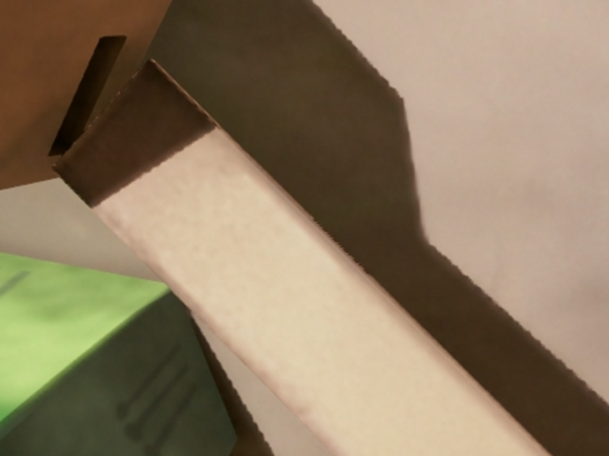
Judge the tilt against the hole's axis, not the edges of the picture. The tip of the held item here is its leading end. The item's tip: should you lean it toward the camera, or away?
toward
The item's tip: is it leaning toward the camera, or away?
away
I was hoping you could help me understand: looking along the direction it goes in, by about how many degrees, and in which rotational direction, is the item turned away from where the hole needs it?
29° clockwise
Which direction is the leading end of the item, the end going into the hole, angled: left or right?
left
